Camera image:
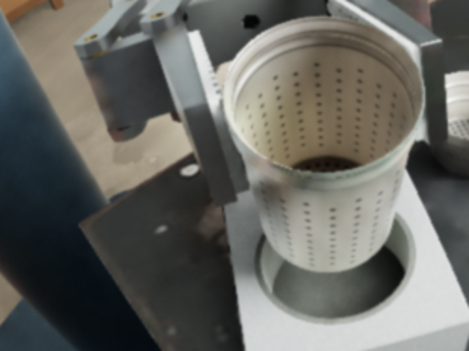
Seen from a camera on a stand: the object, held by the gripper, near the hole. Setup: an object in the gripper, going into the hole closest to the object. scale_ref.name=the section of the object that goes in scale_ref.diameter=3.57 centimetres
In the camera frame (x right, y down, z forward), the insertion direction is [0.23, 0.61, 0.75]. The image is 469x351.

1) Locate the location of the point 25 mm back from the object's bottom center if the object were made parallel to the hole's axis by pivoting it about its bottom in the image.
[315, 144]

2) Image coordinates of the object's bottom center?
[327, 212]

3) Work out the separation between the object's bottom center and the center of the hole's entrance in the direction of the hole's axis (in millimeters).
8.3

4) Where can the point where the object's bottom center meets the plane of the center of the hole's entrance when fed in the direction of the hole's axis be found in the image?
[329, 231]

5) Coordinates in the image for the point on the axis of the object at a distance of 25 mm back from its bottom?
[325, 164]

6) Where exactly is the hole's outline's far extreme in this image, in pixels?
[326, 197]

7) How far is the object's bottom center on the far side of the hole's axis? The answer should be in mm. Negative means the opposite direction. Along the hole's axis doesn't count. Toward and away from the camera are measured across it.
7.7

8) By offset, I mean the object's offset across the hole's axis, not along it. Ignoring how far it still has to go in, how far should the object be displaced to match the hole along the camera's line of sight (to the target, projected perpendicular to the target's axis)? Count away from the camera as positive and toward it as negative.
-7.7 mm

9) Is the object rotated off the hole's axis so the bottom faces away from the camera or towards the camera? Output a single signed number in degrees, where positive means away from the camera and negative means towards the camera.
15

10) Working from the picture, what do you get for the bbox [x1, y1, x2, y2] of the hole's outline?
[261, 196, 409, 318]

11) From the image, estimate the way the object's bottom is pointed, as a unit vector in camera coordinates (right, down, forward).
[0.16, 0.40, 0.90]

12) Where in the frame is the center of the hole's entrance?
[334, 252]

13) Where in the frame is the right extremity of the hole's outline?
[408, 241]

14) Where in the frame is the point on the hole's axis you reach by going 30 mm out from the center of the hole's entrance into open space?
[322, 176]

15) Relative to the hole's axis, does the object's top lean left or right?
right

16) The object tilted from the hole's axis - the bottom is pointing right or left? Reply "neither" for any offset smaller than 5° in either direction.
neither

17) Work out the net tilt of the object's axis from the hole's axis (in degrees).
16
